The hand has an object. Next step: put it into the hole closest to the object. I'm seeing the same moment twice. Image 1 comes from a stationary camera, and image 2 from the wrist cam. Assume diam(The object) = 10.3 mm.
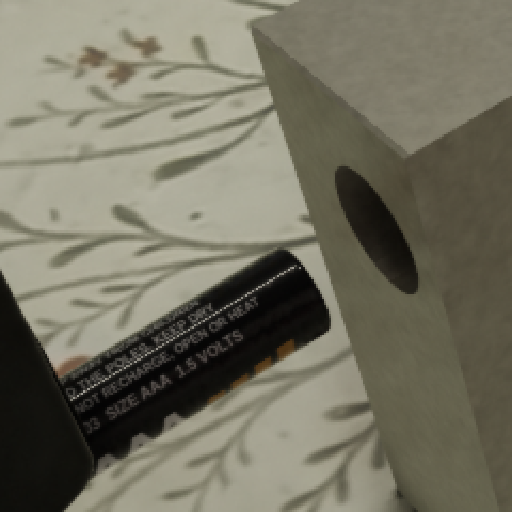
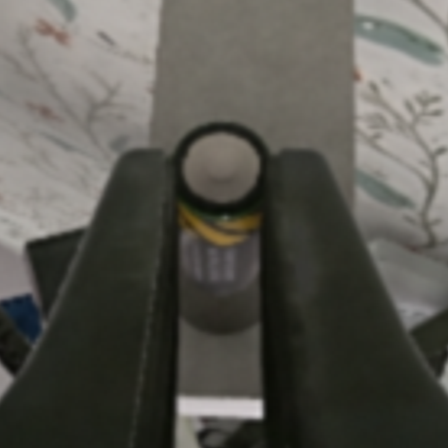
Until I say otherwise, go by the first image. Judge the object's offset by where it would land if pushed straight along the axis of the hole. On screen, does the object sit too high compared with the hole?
No
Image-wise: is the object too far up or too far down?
Too far down
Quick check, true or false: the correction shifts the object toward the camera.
True
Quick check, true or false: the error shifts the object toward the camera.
False
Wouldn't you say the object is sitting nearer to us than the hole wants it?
No
